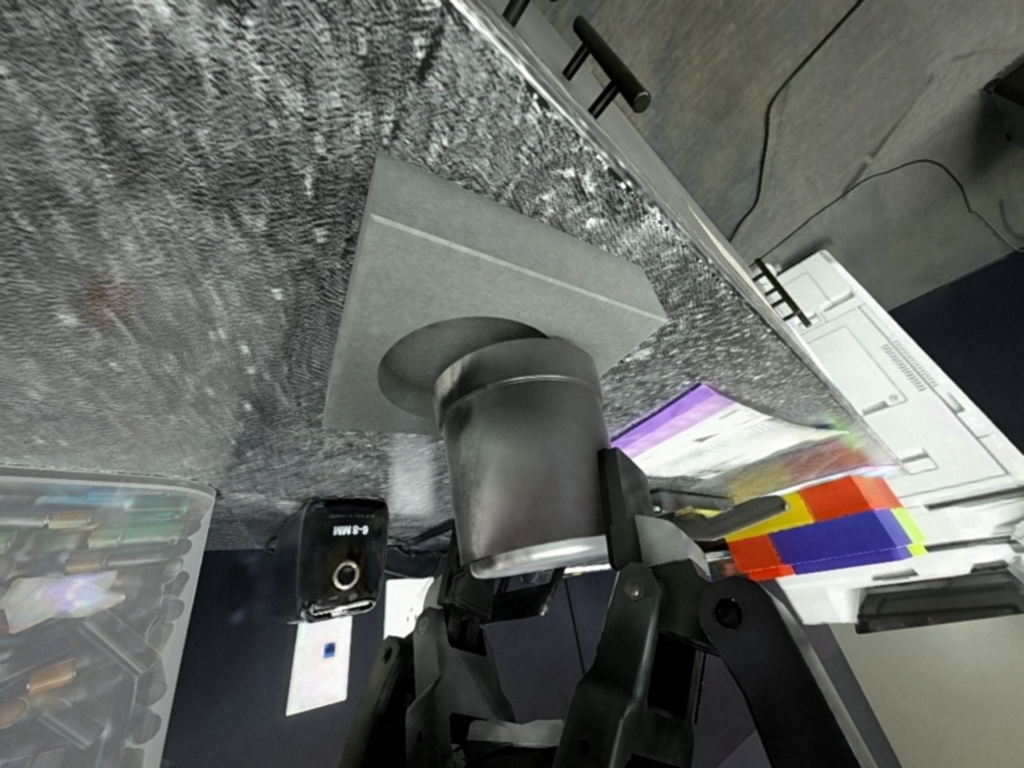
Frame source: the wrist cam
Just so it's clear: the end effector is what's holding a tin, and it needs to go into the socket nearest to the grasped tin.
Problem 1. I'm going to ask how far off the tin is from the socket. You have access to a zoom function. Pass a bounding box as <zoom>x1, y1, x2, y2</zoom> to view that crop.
<zoom>260, 170, 770, 680</zoom>
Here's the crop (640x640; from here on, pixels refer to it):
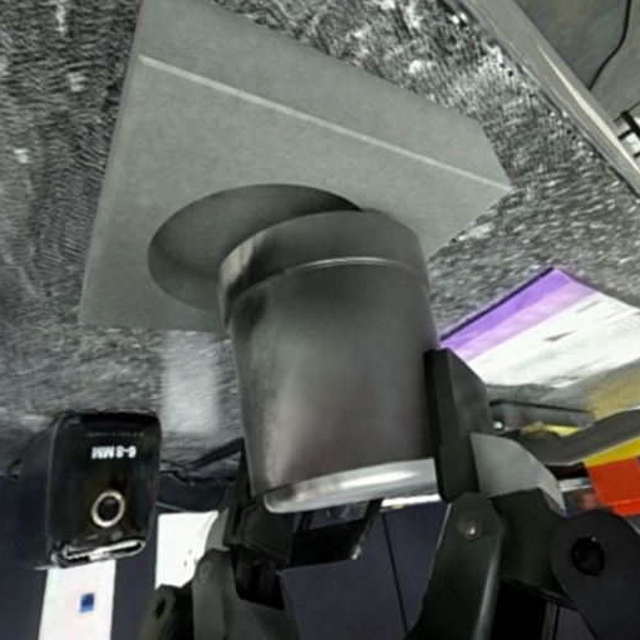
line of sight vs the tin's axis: 60°
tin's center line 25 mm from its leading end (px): [332, 339]
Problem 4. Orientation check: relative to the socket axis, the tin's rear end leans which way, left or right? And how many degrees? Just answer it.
0°
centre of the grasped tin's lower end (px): [320, 275]
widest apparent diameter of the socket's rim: 232 px
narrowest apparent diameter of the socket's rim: 130 px
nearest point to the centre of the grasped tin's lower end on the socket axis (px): [267, 271]
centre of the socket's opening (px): [266, 263]
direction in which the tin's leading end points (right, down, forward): [-0.15, -0.85, 0.51]
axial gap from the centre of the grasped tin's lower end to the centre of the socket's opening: 0.3 cm
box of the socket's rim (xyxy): [146, 184, 377, 315]
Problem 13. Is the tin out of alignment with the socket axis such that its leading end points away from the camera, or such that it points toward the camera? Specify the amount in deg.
1° toward
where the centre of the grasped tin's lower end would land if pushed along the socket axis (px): [319, 268]
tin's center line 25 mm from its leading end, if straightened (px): [332, 339]
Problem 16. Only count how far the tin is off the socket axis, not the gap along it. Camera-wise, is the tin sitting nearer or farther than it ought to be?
farther
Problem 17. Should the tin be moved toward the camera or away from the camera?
toward the camera
